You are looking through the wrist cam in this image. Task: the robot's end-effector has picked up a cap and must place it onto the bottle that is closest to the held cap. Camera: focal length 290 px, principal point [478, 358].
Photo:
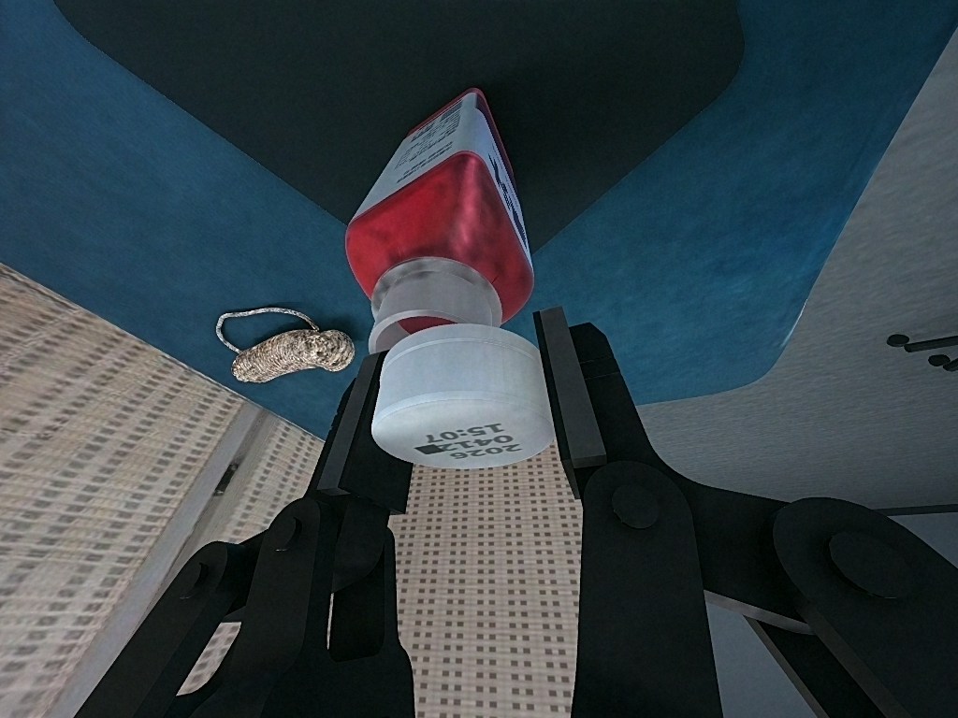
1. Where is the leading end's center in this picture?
[465, 378]
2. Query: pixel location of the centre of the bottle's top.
[431, 357]
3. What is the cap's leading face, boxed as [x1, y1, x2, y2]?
[382, 322, 546, 413]
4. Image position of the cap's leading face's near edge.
[477, 323]
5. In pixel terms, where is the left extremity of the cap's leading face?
[383, 373]
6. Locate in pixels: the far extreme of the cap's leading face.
[458, 413]
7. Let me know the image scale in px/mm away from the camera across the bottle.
2.3
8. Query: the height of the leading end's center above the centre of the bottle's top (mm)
8 mm
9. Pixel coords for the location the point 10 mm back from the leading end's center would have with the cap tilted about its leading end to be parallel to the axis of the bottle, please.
[463, 413]
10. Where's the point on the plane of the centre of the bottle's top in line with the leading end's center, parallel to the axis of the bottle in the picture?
[467, 353]
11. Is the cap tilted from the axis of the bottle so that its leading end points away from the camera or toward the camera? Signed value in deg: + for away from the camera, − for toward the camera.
-3
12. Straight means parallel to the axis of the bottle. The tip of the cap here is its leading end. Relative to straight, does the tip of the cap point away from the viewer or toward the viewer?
toward
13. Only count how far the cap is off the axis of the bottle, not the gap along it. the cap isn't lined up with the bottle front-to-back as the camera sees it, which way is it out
forward, toward the camera
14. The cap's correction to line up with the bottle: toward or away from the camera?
Away
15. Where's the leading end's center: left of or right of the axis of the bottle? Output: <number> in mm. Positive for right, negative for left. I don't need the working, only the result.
9
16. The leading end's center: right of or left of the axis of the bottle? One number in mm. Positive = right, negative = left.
9
